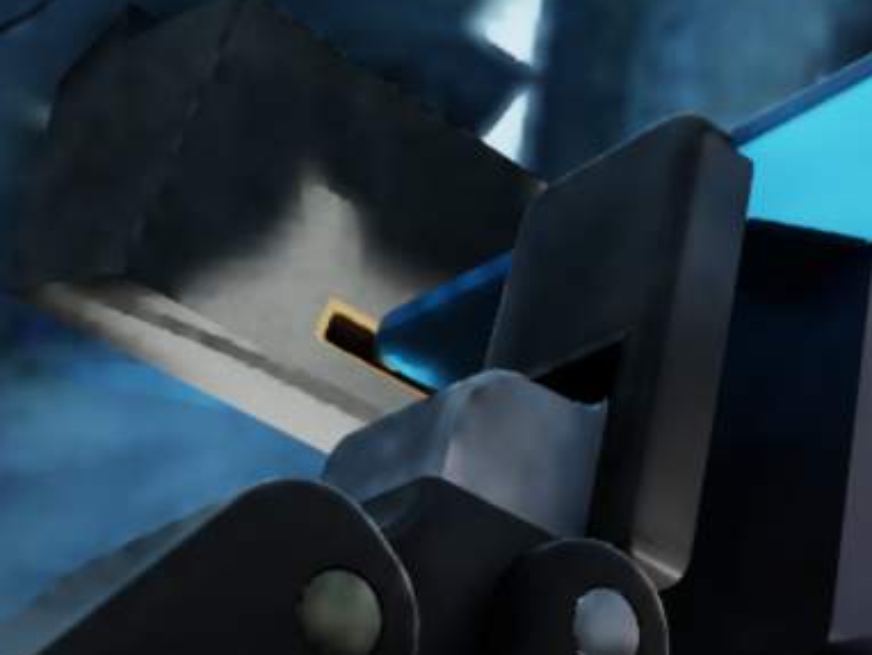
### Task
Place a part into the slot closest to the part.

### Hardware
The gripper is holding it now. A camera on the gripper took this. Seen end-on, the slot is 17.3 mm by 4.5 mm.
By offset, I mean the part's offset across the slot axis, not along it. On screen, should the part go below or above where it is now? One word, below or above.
above
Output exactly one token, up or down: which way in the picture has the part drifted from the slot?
down
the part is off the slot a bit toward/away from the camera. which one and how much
toward, 5 mm
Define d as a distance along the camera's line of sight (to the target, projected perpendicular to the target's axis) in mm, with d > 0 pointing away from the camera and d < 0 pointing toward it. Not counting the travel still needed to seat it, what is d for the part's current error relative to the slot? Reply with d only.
-5
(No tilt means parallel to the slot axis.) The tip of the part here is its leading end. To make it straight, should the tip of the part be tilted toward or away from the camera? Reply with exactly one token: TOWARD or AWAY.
AWAY
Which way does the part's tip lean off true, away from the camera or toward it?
Toward
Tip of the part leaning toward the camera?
Yes
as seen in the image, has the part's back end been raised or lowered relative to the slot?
it's been raised.
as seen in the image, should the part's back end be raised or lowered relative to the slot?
it should be lowered.
